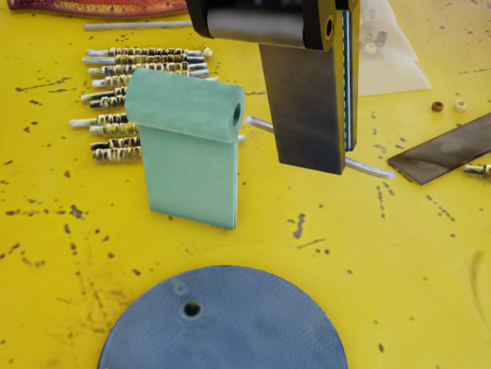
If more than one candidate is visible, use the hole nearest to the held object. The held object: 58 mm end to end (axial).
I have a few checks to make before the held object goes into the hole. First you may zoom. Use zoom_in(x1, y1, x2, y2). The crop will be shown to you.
zoom_in(210, 80, 310, 180)
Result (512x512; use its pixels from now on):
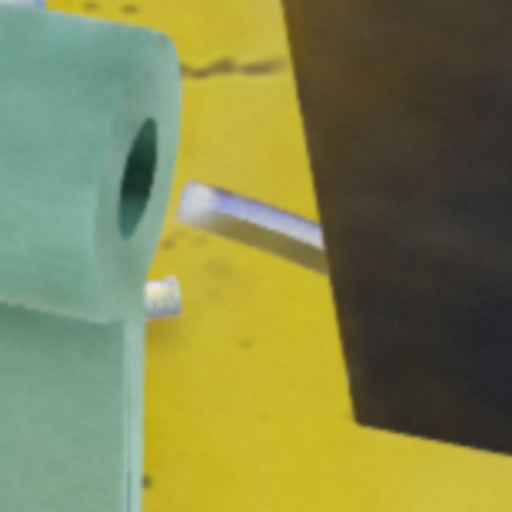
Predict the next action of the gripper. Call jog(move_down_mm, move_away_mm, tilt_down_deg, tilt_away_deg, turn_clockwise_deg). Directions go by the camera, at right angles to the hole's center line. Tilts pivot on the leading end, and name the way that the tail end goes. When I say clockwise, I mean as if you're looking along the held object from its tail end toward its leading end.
jog(-0.8, -1.3, -11, -4, 0)
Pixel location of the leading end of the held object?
(178, 197)
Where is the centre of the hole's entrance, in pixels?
(138, 178)
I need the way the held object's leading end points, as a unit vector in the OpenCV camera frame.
[-0.91, -0.39, 0.12]
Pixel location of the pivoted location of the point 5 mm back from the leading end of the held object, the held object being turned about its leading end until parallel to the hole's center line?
(244, 210)
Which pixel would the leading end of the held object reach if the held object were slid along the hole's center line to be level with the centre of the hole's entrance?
(140, 190)
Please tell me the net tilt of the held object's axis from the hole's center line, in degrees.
11.6°
